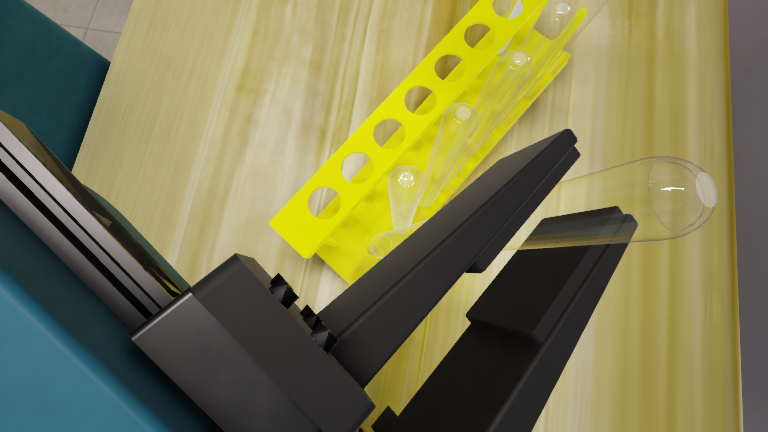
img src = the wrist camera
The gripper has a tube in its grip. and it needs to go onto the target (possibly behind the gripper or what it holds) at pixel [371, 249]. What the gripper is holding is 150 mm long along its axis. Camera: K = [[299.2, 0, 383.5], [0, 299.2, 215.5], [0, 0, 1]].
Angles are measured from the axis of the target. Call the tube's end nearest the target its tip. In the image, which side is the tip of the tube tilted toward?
Left
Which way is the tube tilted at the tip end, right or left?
Left
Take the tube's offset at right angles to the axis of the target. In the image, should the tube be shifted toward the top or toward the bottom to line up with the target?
Toward the bottom
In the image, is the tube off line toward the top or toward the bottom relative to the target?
Toward the top
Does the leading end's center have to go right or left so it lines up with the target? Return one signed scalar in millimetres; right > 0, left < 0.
-6.8
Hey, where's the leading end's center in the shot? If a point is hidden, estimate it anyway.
(381,246)
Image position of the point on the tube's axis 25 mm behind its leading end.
(397,243)
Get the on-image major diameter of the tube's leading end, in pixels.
24
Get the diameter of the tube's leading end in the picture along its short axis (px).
22
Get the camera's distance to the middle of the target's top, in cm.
19.1 cm
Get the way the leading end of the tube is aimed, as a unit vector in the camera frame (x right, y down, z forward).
[-0.35, 0.15, 0.92]
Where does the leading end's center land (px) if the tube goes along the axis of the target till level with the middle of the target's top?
(381,246)
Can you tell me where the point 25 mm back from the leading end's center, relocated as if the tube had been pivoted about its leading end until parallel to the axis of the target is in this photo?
(379,242)
